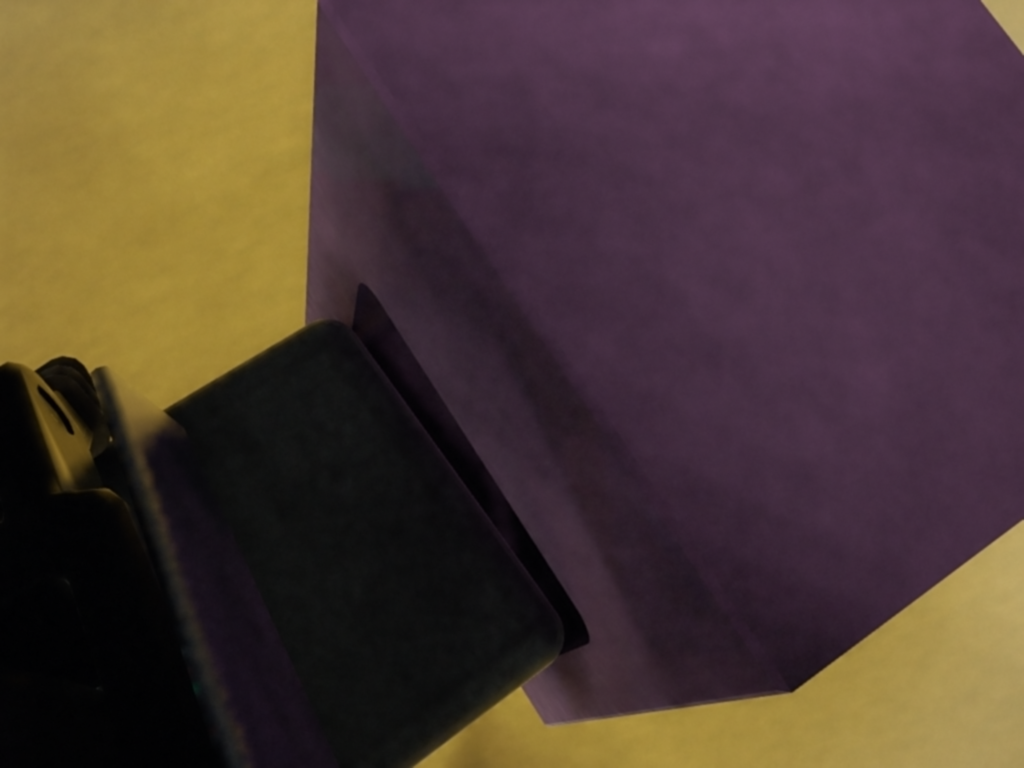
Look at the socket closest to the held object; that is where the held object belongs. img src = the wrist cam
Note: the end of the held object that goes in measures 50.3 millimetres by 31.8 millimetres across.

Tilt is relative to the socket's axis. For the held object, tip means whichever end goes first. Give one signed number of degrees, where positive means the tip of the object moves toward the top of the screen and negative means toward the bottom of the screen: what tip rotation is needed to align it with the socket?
-2.8
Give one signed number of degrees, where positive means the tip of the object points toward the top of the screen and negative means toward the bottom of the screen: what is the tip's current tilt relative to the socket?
2.8
